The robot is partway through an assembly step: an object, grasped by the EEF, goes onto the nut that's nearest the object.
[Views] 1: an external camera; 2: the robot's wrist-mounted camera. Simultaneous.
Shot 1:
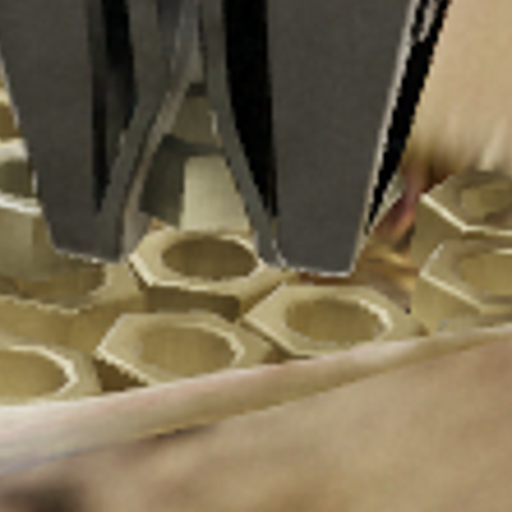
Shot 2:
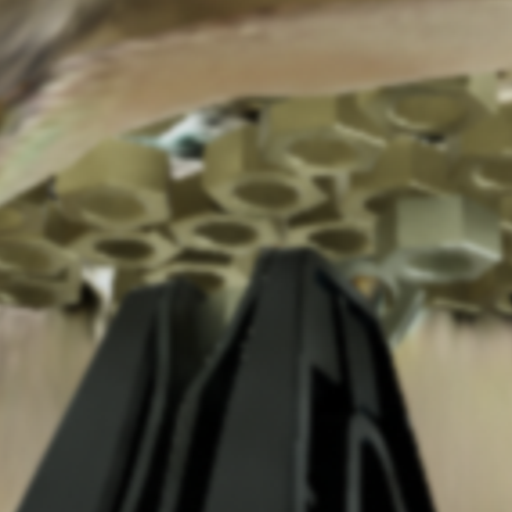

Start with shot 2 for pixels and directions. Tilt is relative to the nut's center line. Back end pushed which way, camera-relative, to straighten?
Away from the camera.

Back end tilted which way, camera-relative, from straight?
Toward the camera.

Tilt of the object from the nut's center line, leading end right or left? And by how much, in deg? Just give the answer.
0°

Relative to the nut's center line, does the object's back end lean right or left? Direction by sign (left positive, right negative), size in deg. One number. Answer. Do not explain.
0
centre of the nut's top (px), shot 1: (185, 346)
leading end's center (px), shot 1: (204, 191)
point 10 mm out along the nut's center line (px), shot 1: (206, 152)
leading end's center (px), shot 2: (257, 308)
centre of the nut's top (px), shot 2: (265, 196)
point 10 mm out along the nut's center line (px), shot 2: (260, 335)
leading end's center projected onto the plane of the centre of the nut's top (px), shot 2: (261, 195)
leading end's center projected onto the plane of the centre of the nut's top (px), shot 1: (186, 349)
